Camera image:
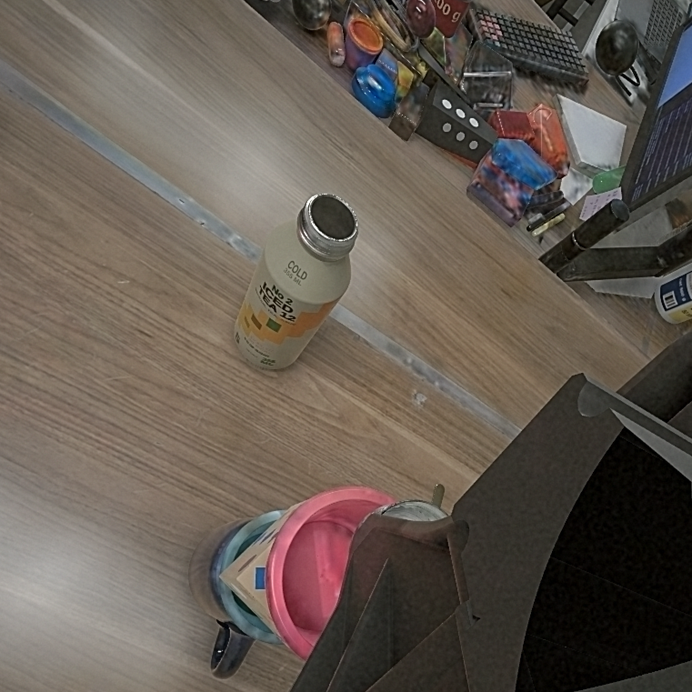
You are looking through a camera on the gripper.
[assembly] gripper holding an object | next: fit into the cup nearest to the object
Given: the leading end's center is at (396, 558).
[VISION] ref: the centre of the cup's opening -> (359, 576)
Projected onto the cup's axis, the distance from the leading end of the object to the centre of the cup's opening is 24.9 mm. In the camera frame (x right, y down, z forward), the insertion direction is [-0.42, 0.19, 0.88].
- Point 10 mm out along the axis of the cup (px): (370, 577)
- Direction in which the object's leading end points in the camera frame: [-0.41, 0.16, 0.90]
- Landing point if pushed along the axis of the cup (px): (366, 558)
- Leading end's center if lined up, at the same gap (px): (388, 578)
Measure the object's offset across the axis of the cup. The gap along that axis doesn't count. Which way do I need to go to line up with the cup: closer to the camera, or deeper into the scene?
Closer to the camera.
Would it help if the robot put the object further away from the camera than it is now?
No
